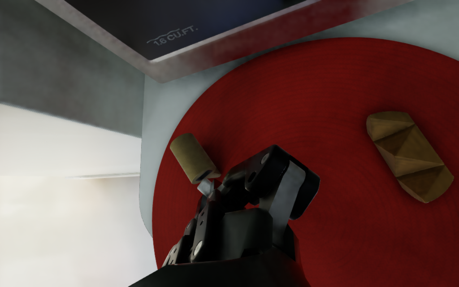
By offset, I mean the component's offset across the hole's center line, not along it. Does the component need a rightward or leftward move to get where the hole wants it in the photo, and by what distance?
Rightward, 5.8 mm

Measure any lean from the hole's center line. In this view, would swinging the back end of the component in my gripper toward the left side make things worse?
No

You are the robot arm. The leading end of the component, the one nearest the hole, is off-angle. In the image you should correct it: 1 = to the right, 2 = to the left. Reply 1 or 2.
1

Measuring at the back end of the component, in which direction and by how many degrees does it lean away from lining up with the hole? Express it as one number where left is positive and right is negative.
-14°
